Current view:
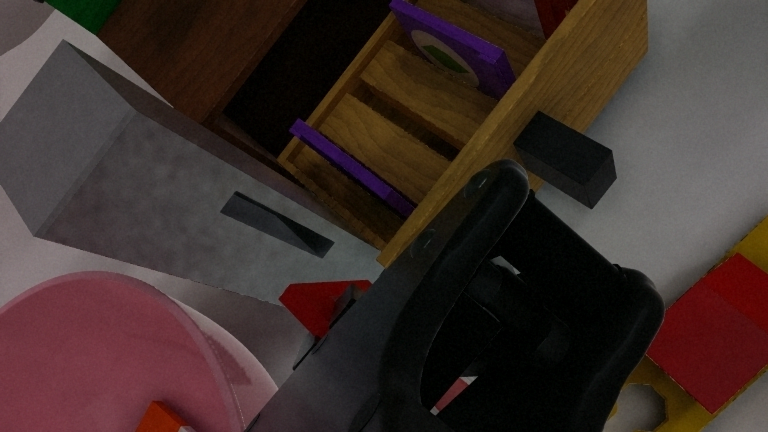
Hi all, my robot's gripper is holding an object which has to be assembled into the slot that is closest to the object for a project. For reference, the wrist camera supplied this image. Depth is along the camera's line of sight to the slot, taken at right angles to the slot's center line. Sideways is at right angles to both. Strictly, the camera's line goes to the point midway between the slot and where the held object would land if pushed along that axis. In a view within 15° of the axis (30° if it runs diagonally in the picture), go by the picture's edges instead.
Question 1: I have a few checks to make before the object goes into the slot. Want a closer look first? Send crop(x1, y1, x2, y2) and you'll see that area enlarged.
crop(120, 12, 540, 432)
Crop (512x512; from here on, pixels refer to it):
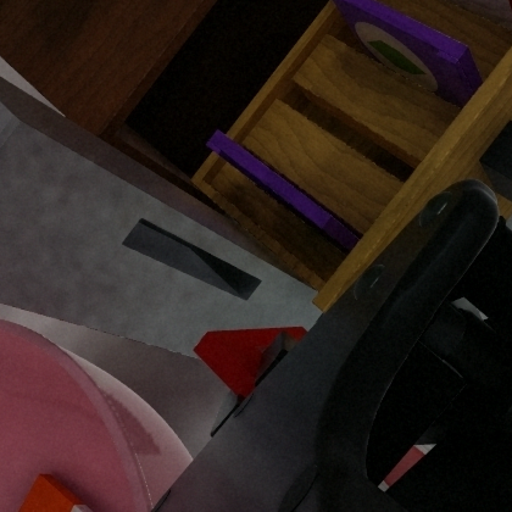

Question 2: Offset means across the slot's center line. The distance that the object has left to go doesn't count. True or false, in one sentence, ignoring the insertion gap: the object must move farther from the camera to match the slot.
False, it must not move farther from the camera.

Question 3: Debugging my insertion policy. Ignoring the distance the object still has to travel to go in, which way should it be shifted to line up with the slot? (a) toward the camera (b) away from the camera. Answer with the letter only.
a

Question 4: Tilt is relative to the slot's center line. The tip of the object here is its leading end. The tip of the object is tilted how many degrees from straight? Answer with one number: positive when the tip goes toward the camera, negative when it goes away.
+13°

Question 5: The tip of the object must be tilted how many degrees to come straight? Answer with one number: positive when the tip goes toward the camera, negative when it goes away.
-13°

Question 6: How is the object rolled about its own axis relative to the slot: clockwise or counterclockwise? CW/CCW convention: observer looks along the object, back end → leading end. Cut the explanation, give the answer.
counterclockwise

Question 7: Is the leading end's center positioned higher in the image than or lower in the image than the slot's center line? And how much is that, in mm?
lower, 3.2 mm
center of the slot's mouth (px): [201, 264]
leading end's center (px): [254, 336]
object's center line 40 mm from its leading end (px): [389, 467]
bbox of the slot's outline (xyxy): [120, 217, 262, 301]
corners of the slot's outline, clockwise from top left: [141, 217], [262, 280], [246, 301], [120, 244]
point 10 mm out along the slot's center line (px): [226, 288]
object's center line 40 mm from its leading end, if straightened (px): [384, 461]
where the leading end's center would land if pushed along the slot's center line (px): [196, 279]
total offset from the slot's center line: 4.2 mm
